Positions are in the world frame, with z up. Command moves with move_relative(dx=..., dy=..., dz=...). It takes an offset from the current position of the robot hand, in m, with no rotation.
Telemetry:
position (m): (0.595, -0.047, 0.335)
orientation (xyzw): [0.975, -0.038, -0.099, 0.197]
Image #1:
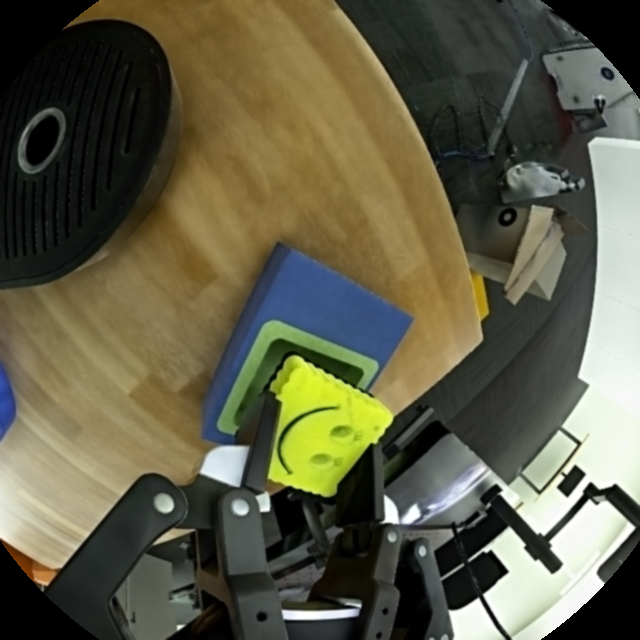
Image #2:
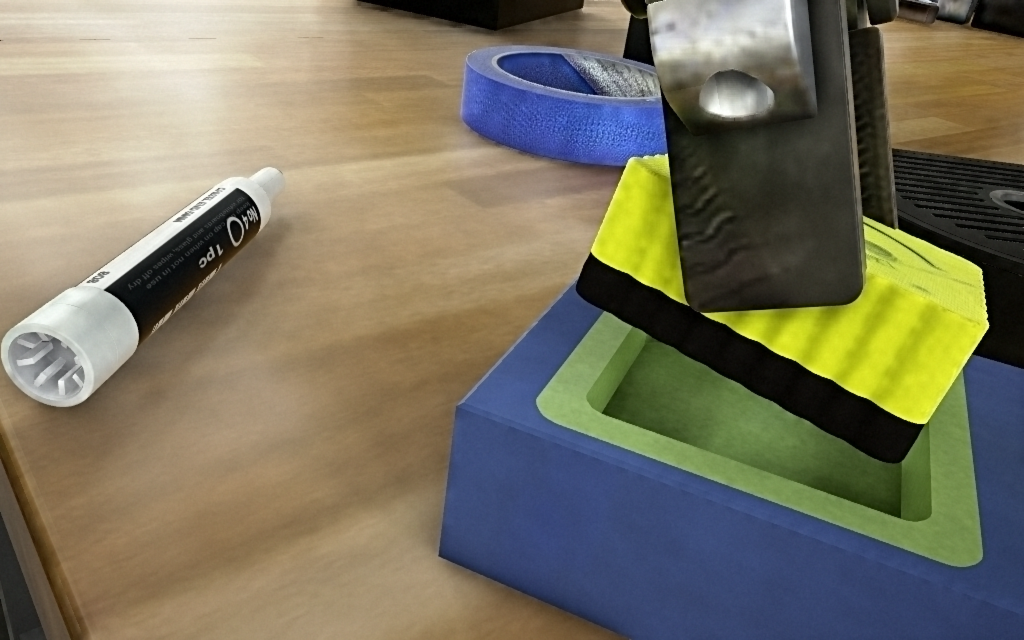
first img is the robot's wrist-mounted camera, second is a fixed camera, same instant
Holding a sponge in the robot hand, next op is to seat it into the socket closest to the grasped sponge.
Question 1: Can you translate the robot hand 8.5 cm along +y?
move_relative(dx=0.000, dy=0.085, dz=0.000)
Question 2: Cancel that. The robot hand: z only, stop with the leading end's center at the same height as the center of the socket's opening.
move_relative(dx=0.000, dy=0.000, dz=-0.009)
